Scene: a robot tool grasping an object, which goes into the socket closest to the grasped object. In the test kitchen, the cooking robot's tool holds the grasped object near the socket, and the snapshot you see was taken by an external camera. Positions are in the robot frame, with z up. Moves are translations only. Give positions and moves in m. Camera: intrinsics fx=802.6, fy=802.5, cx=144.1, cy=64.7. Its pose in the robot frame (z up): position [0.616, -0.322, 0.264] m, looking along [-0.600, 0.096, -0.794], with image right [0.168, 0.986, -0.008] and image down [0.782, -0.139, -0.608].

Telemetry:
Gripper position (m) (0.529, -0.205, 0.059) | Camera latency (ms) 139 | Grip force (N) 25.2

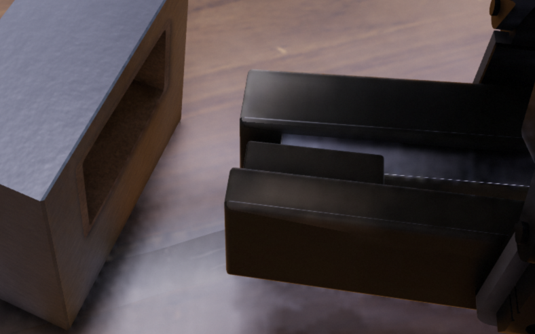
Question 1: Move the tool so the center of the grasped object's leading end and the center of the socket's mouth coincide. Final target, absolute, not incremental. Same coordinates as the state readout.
(0.509, -0.234, 0.059)
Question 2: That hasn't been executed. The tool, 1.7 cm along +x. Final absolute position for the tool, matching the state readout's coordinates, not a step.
(0.546, -0.205, 0.059)
